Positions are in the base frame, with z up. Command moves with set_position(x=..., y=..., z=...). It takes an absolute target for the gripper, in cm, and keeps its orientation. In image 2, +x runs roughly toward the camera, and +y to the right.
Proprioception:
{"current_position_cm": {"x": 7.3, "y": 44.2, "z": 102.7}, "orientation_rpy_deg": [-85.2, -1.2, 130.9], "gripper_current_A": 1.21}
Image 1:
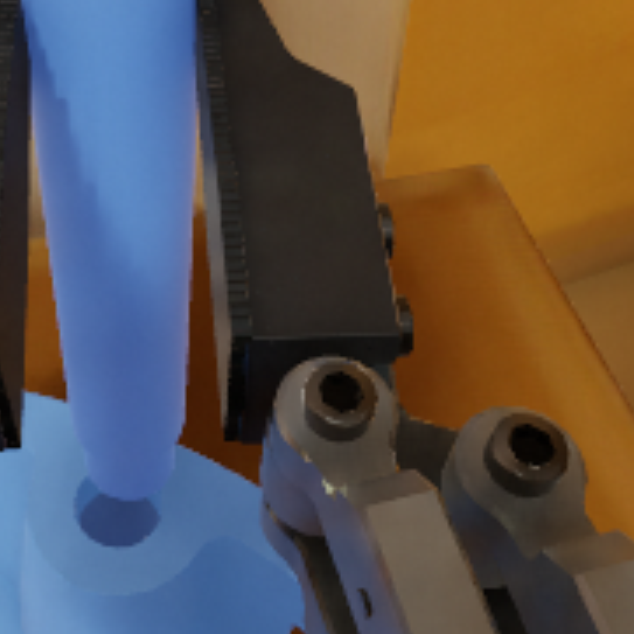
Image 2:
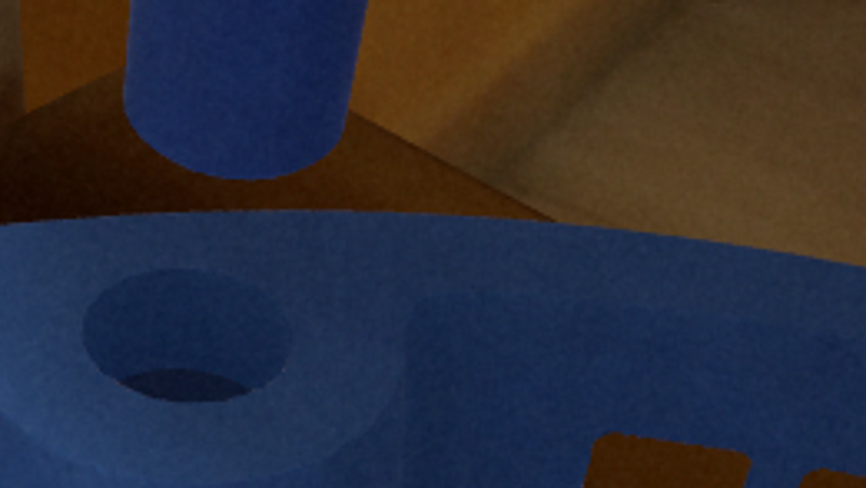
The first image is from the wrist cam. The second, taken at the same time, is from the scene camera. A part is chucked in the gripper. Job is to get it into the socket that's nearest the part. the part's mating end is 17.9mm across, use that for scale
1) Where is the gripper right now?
{"x": 7.3, "y": 44.2, "z": 102.7}
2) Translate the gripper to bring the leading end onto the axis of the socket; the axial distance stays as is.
set_position(x=7.4, y=44.0, z=102.7)
